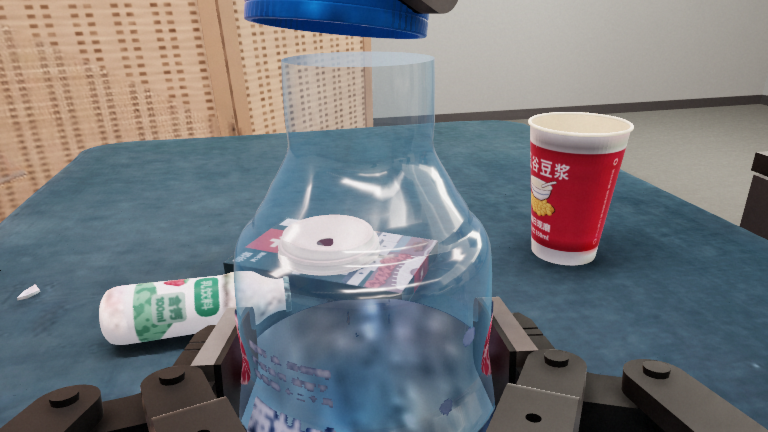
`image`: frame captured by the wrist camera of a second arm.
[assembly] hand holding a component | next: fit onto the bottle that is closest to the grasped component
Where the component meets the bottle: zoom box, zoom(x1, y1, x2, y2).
zoom(160, 0, 490, 330)
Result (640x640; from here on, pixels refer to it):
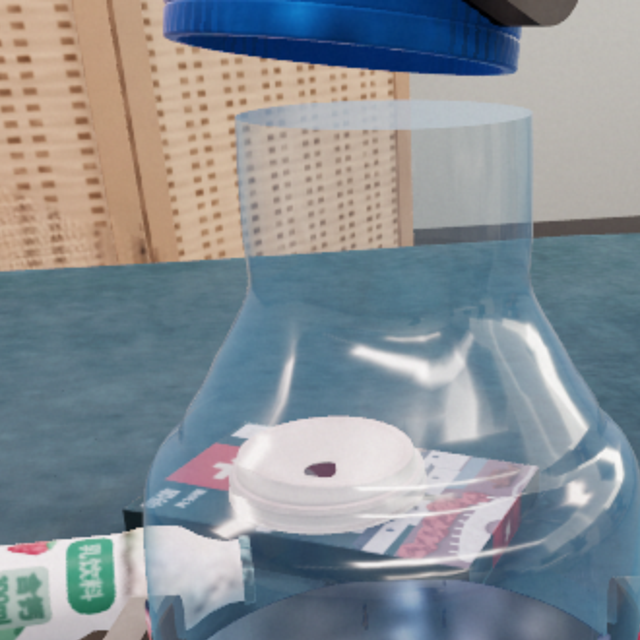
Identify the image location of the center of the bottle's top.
[384, 111]
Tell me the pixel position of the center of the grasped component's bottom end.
[343, 57]
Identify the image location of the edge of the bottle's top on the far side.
[381, 97]
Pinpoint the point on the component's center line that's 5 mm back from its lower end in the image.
[346, 11]
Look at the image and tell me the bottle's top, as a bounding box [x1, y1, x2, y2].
[235, 97, 533, 130]
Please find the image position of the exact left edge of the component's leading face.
[165, 39]
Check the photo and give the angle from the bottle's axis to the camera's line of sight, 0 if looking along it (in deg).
84°
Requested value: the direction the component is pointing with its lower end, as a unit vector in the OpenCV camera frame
[-0.09, 0.96, 0.26]
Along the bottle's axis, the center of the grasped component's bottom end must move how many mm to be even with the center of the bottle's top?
5.6 mm
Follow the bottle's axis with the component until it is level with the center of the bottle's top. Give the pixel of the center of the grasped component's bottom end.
[345, 107]
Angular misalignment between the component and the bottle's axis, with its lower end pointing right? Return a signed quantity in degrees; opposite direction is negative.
-6
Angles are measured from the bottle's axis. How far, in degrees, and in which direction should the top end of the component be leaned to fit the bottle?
6° to the left
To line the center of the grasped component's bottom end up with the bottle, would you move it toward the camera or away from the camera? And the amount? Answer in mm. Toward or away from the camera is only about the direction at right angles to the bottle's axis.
toward, 5.7 mm
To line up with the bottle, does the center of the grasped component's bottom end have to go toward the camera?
yes
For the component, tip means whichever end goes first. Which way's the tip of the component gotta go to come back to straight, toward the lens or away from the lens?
Away
